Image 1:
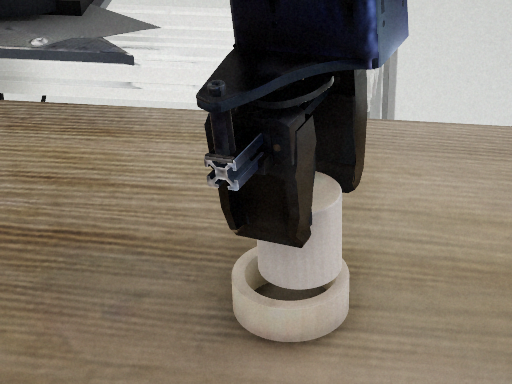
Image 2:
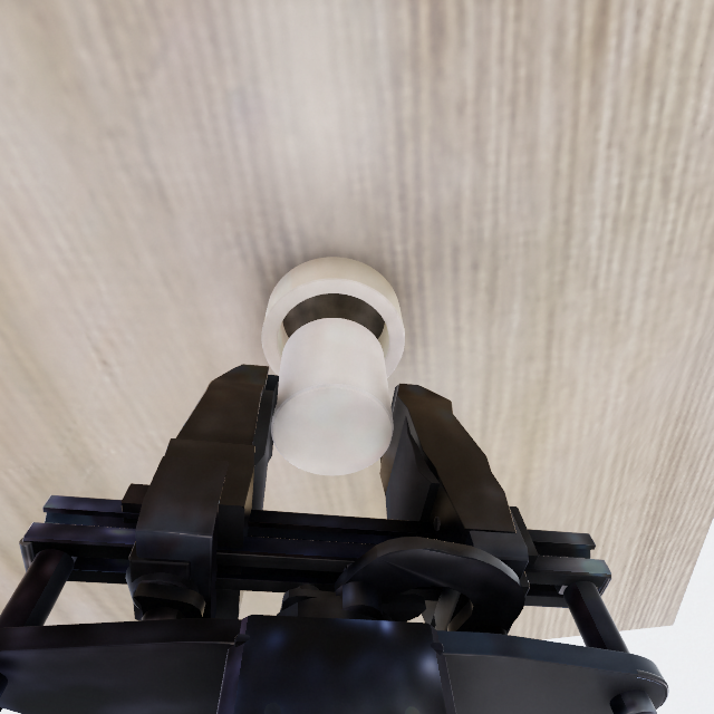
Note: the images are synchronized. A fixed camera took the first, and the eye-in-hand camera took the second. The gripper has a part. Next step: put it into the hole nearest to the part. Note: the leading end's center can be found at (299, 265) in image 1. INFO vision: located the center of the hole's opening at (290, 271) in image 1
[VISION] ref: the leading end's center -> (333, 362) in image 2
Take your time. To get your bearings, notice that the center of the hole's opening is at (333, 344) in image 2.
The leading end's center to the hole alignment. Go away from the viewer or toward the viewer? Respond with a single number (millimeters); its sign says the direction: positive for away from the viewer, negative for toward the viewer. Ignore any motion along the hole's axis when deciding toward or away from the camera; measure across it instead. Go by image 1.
1.2
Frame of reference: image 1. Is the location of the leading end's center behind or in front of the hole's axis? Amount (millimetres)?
1.2 mm in front
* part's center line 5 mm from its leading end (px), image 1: (299, 253)
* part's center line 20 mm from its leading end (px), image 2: (332, 406)
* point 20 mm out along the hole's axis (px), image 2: (333, 387)
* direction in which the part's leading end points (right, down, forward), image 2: [-0.03, -0.55, 0.83]
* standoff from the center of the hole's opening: 3.8 mm
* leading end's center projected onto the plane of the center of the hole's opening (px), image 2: (333, 354)
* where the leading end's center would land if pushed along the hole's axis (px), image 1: (299, 274)
